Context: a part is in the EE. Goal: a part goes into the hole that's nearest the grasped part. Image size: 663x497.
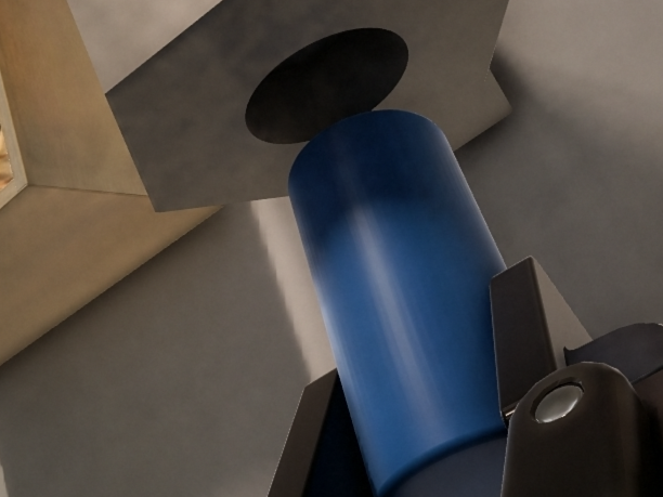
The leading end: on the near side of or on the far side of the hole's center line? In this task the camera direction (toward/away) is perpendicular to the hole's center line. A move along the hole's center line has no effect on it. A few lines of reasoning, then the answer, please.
Leading end at (367, 168), hole at (328, 89)
Gap along the axis ≈ 13.4 mm
Pushed straight in, it lands at (335, 107)
Its miss has a component of 19.1 px to the far side
Scale that way ≈ 2.77 px/mm
Offset = 19.1 / 2.77 = 6.9 mm
Final answer: Far side
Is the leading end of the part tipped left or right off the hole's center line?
Right
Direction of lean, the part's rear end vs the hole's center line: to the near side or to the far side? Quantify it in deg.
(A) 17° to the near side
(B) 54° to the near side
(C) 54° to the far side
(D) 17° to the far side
A
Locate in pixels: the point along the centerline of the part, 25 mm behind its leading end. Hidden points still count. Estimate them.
(410, 283)
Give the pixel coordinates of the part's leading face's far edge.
(389, 213)
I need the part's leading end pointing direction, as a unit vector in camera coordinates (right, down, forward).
[-0.25, -0.73, 0.64]
